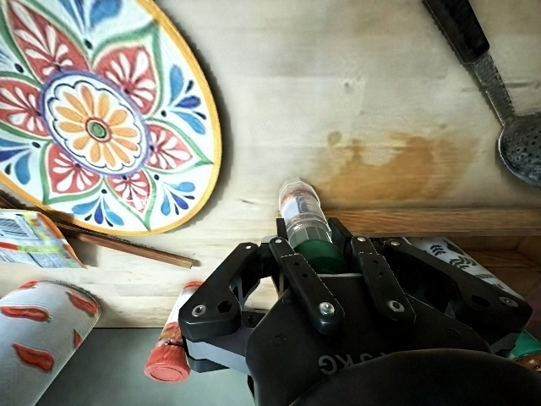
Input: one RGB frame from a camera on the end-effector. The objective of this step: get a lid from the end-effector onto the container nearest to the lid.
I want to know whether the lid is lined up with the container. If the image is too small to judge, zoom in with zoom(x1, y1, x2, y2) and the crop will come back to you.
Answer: zoom(270, 210, 370, 310)
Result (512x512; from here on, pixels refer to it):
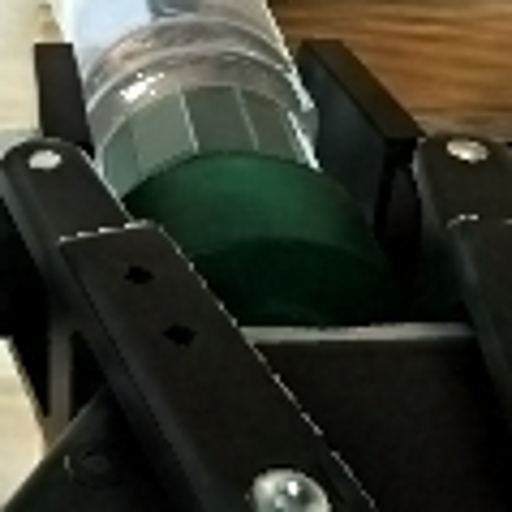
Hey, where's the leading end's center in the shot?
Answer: (226,258)
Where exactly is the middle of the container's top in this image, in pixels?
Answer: (220,232)
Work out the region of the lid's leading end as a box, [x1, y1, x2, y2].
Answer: [88, 151, 368, 351]
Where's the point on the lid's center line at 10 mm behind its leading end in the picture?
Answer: (242,315)
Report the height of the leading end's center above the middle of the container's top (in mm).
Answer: 7.5
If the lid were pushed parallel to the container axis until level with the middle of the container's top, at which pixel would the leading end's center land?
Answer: (216,221)
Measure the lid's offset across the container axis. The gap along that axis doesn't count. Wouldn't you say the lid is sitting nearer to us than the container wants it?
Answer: Yes
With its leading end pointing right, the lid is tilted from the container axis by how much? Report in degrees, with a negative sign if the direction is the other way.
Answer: +1
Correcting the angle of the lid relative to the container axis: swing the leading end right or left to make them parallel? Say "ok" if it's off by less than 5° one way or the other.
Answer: ok
